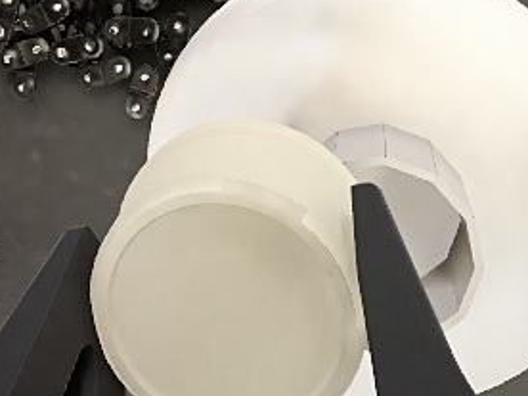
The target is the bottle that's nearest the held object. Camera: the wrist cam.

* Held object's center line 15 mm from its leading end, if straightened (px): [233, 277]
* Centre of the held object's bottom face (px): [248, 237]
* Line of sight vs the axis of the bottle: 22 degrees
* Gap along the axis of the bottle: 4.0 mm
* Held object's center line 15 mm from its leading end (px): [234, 281]

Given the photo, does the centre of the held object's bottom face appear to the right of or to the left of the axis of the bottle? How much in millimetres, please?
20.5 mm left

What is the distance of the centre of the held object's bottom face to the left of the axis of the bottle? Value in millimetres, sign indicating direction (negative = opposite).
20.5
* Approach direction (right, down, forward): [0.20, -0.08, 0.98]
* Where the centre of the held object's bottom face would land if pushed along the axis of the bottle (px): [251, 228]

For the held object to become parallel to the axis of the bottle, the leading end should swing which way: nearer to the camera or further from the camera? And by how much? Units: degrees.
2 degrees further

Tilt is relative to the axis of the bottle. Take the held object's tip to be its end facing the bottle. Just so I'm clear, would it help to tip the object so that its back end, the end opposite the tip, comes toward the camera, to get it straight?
Yes
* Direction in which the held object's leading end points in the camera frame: [0.19, -0.12, 0.98]
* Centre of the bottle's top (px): [378, 254]
